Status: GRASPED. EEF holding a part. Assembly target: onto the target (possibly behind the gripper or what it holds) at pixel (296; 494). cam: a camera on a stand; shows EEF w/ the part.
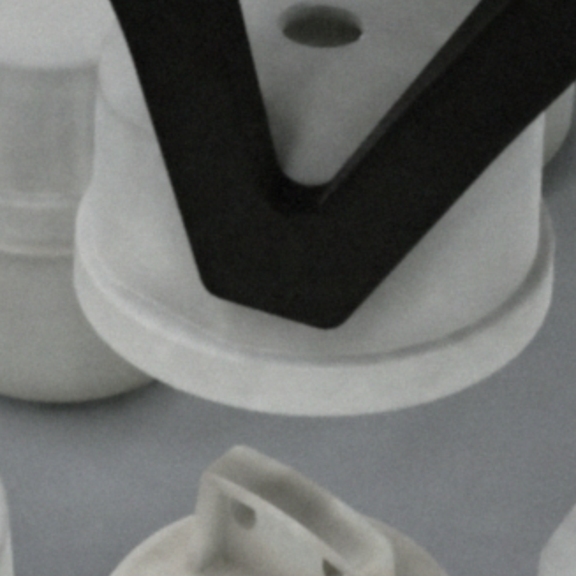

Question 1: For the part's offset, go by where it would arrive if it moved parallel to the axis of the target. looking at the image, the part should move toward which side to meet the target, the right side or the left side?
the left side
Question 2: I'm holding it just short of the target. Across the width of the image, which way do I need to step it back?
To the left.
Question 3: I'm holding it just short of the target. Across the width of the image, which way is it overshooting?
To the right.
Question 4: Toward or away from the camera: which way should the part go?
Toward the camera
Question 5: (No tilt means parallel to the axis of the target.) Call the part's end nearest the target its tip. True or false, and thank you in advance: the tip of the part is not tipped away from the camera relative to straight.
True
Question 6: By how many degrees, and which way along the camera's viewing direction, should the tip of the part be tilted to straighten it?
7° away from the camera
